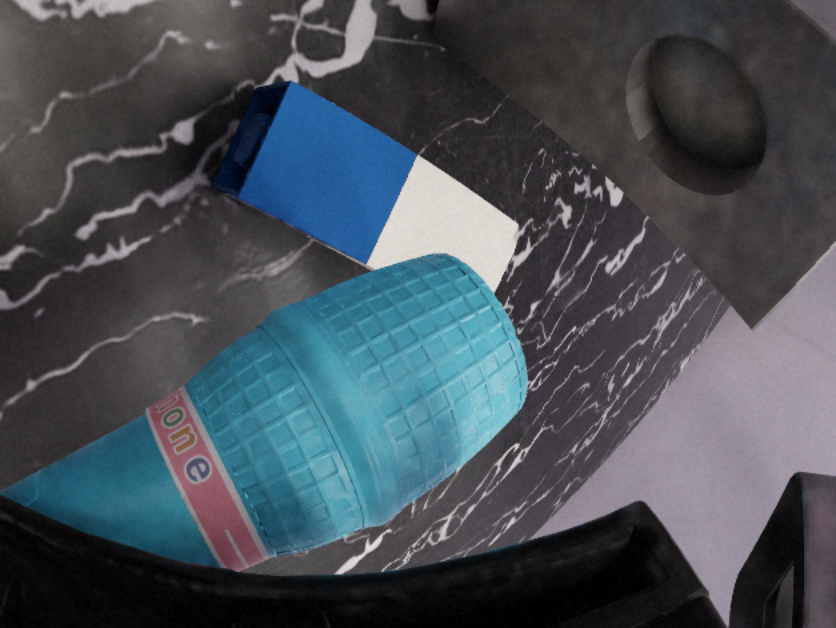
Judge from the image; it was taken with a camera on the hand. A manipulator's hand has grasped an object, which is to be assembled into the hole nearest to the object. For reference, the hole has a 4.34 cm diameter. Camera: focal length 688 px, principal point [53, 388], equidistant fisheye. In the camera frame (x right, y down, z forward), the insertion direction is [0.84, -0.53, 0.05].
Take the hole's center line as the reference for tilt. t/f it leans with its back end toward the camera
false
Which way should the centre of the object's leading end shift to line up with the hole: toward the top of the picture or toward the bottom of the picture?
up
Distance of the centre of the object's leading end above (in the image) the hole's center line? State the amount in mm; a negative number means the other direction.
-3.1
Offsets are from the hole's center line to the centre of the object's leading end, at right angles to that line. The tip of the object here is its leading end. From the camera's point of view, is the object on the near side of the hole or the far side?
The far side.
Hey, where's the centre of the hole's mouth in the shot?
[694, 116]
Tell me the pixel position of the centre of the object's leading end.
[481, 329]
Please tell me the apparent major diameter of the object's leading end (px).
172 px
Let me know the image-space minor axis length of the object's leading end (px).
66 px
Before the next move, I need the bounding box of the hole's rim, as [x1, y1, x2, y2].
[626, 34, 766, 195]
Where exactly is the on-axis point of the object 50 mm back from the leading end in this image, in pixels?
[270, 449]
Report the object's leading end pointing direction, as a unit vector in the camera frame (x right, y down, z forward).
[0.87, -0.47, -0.18]
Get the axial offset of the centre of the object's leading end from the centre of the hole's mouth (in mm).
93.1 mm
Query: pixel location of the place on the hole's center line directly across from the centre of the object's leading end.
[505, 287]
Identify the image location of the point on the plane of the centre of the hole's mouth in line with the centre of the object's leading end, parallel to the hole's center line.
[671, 155]
